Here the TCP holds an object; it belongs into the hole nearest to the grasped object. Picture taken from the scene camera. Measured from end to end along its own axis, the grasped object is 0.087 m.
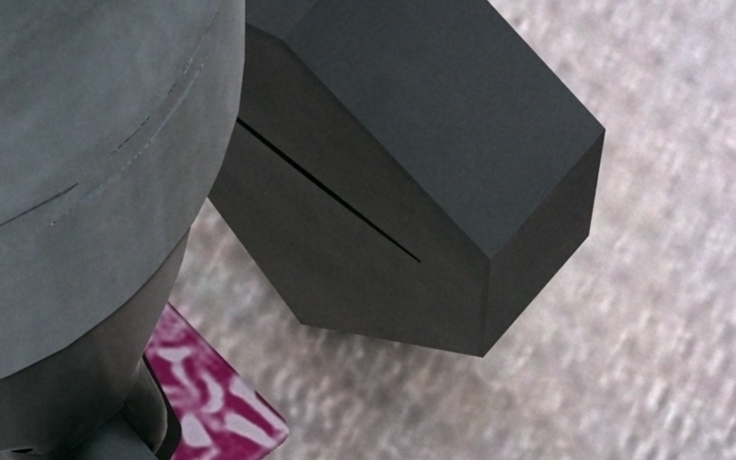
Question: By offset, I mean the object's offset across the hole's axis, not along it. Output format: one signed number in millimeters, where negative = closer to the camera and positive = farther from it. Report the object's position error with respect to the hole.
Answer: 2.3
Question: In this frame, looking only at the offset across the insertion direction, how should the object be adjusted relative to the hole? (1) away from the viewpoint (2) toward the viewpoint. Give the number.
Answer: 2
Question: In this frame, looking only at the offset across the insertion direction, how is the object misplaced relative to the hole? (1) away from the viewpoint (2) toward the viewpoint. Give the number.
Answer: 1
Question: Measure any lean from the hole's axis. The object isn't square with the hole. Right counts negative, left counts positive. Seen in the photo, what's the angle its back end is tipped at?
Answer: 10°
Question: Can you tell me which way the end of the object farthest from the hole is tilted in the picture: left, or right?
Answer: Left
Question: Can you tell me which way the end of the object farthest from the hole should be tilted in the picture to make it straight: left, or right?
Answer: Right
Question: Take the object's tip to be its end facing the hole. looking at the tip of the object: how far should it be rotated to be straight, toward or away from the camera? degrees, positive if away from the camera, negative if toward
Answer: -12°
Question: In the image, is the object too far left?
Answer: No
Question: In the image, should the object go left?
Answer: Yes
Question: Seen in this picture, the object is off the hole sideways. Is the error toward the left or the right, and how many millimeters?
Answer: Toward the right, 3.9 mm
